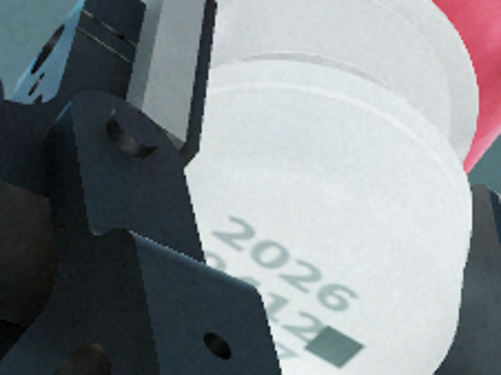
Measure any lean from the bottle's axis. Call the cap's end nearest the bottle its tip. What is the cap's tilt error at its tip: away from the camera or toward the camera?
The tip is off by 7.1° toward the camera.

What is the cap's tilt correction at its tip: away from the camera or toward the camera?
The tip needs 7.1° away from the camera.

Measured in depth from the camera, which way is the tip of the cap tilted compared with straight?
Toward the camera
